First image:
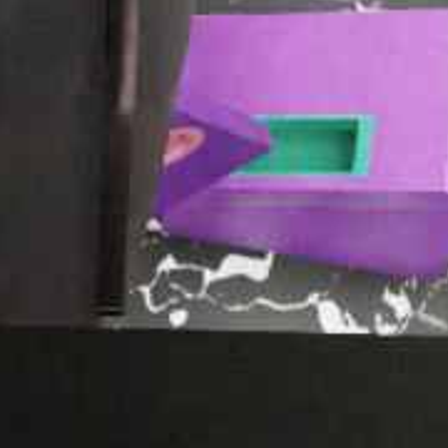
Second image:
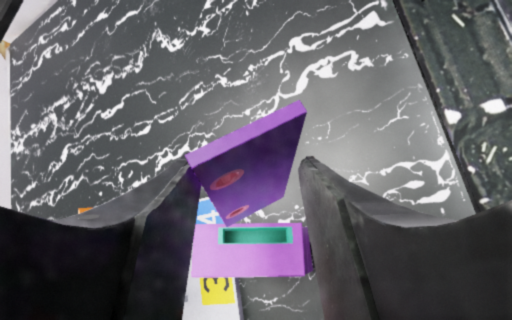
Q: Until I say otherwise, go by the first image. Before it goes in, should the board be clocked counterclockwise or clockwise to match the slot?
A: clockwise
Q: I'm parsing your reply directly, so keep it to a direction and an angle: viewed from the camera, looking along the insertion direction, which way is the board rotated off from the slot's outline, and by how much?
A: counterclockwise 27.6°
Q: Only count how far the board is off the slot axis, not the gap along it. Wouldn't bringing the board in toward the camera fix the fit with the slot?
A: No
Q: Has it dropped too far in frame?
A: Yes
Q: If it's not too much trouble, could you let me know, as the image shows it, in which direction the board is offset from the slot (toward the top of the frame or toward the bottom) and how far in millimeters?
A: Toward the bottom of the frame, 14.3 mm
